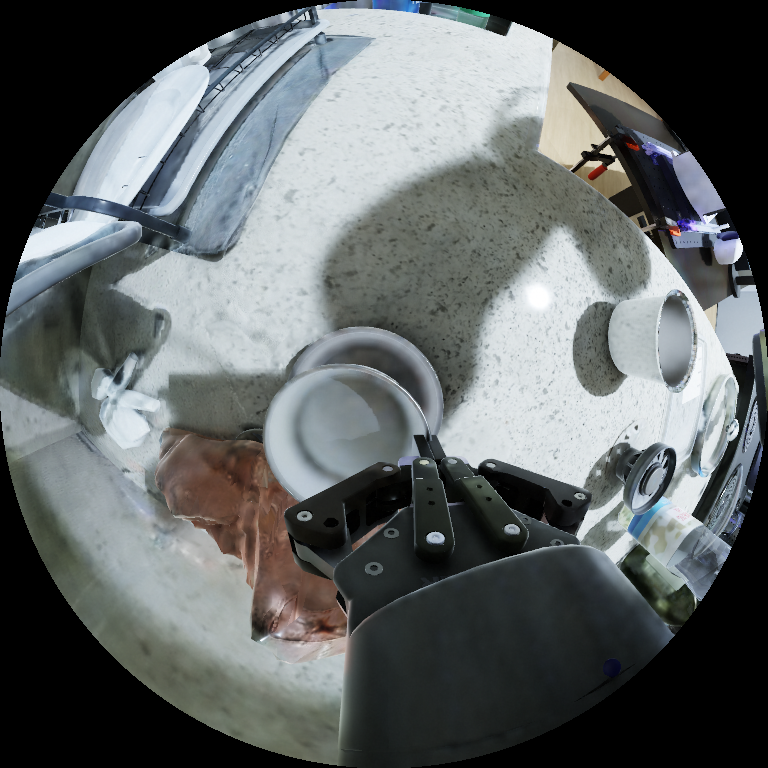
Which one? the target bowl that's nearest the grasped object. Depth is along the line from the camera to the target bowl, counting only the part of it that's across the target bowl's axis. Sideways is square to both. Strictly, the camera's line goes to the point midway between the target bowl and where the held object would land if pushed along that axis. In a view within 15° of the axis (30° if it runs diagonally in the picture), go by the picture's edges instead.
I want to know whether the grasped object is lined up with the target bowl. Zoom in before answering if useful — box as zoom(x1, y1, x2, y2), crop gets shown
zoom(220, 270, 520, 570)
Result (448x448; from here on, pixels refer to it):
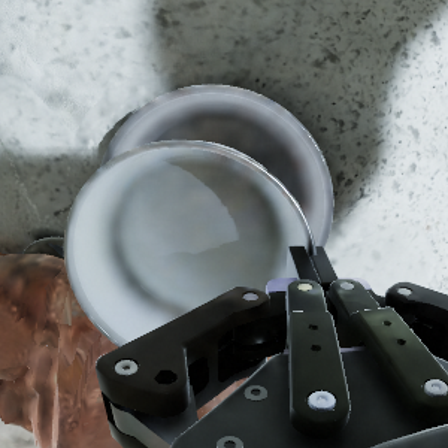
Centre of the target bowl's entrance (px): [211, 209]
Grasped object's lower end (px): [198, 236]
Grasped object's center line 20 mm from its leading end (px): [192, 252]
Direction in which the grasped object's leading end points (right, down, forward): [0.03, -0.20, 0.98]

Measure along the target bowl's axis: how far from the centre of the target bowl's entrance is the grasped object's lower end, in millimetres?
Unclear from this far: about 5 to 27 mm. A closer look would help.

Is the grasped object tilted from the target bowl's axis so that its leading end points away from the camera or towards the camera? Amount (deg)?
2° towards

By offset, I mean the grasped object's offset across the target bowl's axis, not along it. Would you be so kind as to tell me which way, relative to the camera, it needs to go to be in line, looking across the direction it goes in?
Toward the camera

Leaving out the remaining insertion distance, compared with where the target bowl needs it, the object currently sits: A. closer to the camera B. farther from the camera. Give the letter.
B
